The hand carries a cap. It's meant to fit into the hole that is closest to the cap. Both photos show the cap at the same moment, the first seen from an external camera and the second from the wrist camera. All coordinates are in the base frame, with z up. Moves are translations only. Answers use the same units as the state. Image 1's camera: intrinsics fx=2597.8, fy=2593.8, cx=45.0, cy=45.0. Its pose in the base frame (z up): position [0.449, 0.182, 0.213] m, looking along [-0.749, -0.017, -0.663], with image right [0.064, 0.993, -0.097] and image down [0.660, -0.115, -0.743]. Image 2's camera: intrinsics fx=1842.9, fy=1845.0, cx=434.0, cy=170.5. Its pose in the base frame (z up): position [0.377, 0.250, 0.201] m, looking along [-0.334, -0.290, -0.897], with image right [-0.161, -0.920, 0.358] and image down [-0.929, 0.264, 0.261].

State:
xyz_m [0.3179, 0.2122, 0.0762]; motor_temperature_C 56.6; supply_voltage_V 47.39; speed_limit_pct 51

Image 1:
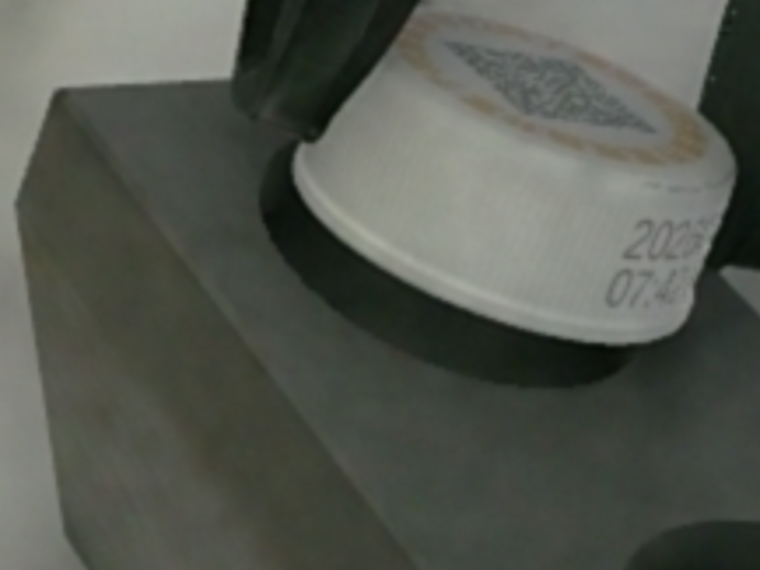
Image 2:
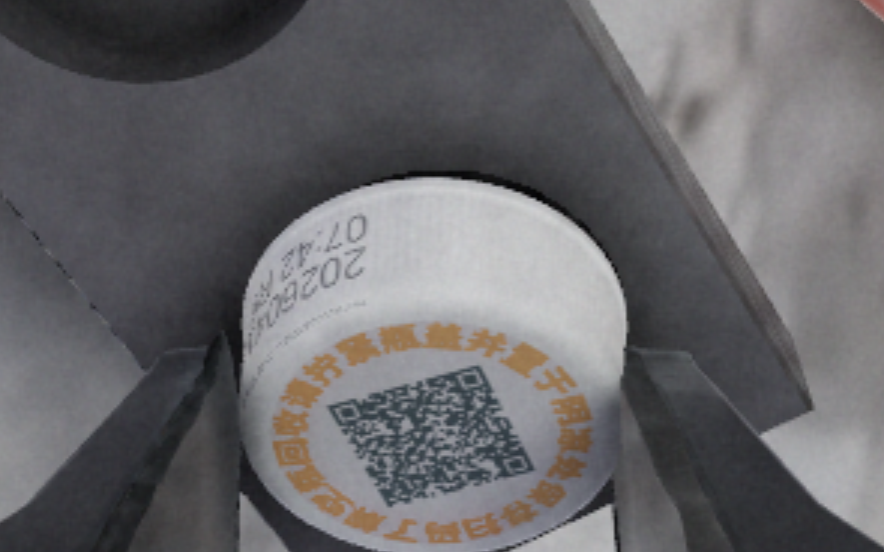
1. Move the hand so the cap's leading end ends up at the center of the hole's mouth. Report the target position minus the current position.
[-0.0035, -0.0019, -0.0046]
